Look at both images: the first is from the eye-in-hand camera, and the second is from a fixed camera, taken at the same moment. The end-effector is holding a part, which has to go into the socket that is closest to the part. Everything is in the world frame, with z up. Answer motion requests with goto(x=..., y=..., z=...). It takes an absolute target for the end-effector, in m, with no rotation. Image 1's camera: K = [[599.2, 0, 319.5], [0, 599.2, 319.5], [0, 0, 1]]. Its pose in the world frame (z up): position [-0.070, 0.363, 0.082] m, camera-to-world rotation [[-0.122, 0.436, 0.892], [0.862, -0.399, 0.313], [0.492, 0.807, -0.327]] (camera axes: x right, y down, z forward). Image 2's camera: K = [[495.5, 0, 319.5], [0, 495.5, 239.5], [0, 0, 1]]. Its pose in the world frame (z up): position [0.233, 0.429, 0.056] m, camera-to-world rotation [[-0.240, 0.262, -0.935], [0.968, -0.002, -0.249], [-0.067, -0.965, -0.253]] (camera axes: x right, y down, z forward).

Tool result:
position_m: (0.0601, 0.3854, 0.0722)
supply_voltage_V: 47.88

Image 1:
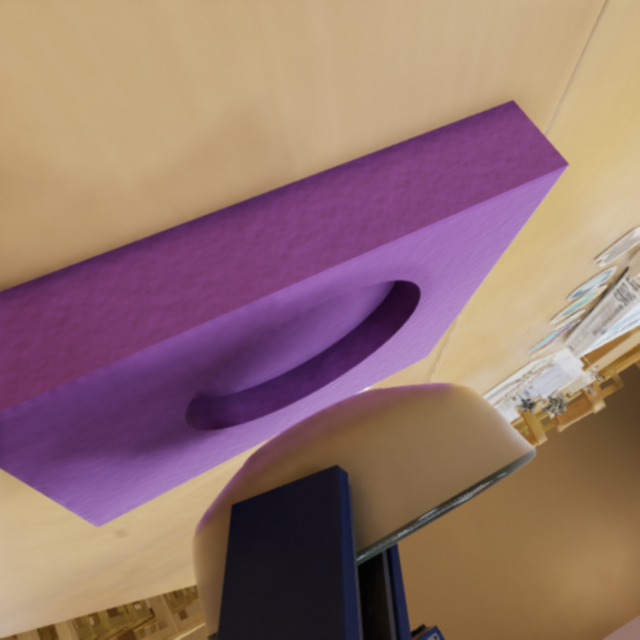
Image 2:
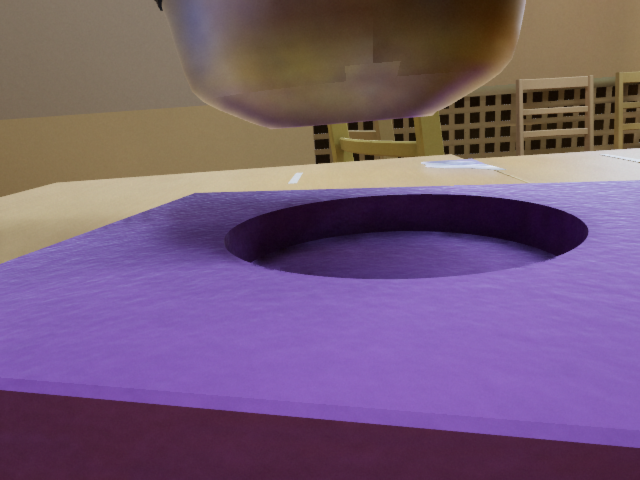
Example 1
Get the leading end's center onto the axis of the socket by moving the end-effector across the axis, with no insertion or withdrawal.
goto(x=0.0786, y=0.3990, z=0.0722)
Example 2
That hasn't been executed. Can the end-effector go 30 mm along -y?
goto(x=0.0601, y=0.3554, z=0.0722)
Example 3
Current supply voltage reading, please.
47.88 V
